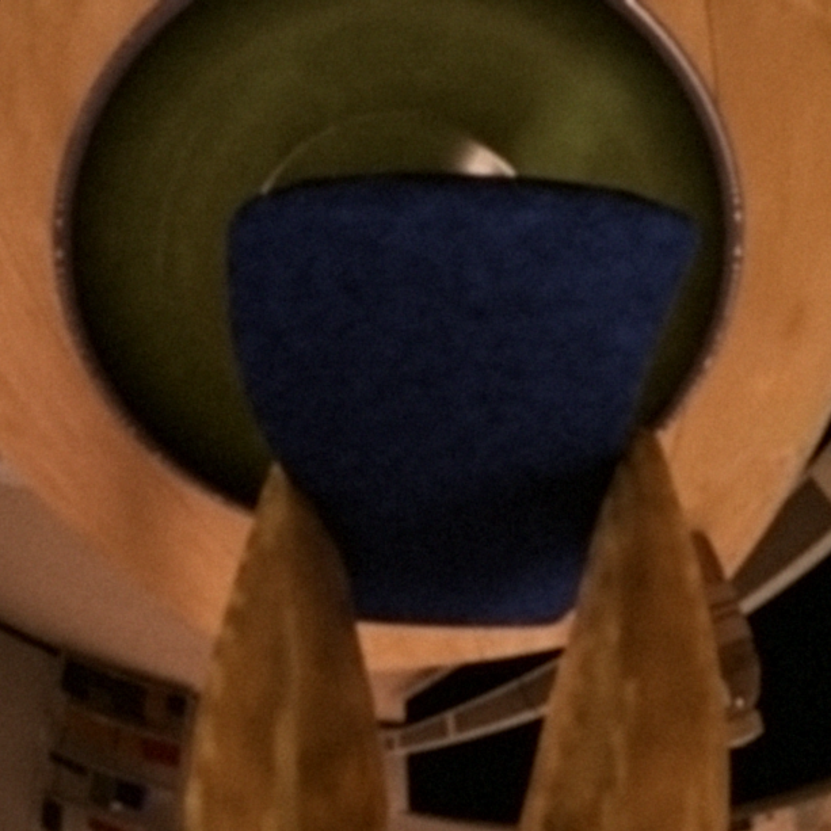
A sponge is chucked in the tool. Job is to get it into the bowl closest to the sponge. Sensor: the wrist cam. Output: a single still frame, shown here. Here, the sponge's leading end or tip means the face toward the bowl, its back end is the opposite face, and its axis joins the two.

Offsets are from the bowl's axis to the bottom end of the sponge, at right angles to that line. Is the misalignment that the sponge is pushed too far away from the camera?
Yes

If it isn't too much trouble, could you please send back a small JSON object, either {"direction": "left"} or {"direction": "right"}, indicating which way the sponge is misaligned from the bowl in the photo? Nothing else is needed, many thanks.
{"direction": "right"}

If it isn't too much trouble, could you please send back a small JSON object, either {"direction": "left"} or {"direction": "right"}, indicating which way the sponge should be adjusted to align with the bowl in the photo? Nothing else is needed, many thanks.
{"direction": "left"}

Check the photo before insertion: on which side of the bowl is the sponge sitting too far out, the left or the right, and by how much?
The right, 14.8 mm

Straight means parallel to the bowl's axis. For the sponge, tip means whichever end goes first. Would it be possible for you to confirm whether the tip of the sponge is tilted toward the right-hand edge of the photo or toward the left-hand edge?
It is tilted toward the right-hand edge.

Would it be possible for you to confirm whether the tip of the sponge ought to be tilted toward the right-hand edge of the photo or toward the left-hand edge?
It ought to be tilted toward the left-hand edge.

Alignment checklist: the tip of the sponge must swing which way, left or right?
left

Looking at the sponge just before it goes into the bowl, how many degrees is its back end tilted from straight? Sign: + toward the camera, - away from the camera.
+4°

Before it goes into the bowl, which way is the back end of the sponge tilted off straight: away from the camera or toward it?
The back end is tilted 4° toward the camera.

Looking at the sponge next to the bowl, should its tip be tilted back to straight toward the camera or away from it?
Its tip should be tilted back toward the camera.
